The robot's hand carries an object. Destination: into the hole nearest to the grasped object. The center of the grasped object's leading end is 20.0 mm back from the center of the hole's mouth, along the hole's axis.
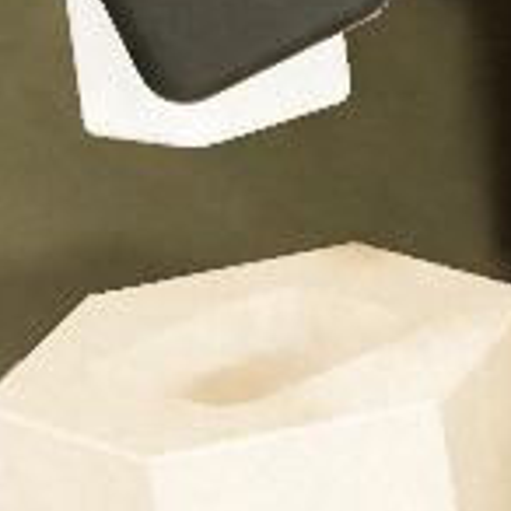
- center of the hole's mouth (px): [256, 346]
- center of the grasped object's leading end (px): [218, 116]
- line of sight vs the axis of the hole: 70°
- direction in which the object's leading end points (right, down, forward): [0.11, 0.96, 0.24]
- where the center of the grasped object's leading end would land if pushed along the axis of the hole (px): [257, 346]
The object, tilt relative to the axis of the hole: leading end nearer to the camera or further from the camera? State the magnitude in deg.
nearer, 4°
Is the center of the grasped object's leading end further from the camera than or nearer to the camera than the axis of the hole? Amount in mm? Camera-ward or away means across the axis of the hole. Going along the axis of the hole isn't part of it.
nearer, 0.1 mm
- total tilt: 4°
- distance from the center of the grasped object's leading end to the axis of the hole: 0.2 mm
